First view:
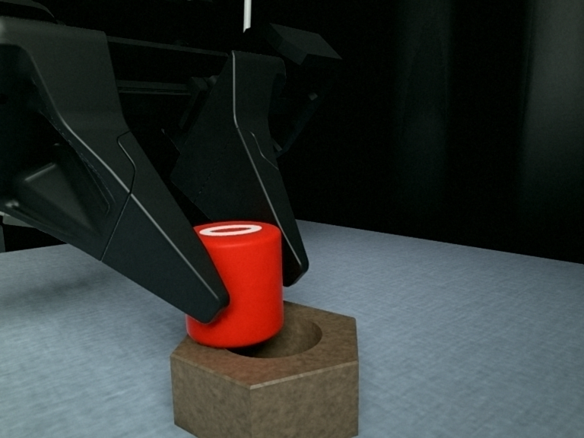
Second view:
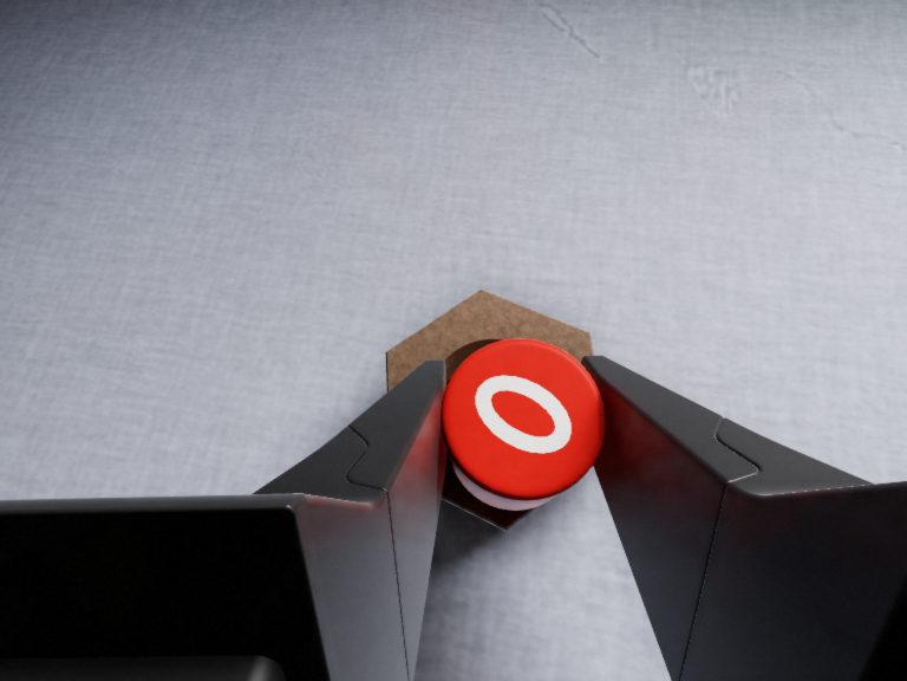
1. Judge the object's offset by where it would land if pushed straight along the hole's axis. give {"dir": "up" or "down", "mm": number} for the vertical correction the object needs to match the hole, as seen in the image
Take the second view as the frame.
{"dir": "up", "mm": 10.3}
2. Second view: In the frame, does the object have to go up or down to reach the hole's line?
It has to go up in the frame.
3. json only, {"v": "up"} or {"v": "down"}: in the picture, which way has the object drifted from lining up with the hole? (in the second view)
{"v": "down"}
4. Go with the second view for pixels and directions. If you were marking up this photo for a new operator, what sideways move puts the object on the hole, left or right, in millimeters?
Left, 4.1 mm
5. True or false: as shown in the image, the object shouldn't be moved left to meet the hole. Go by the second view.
False
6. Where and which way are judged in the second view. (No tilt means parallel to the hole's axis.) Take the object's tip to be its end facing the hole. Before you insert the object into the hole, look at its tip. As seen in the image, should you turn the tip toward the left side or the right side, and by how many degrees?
The right side, 2 degrees
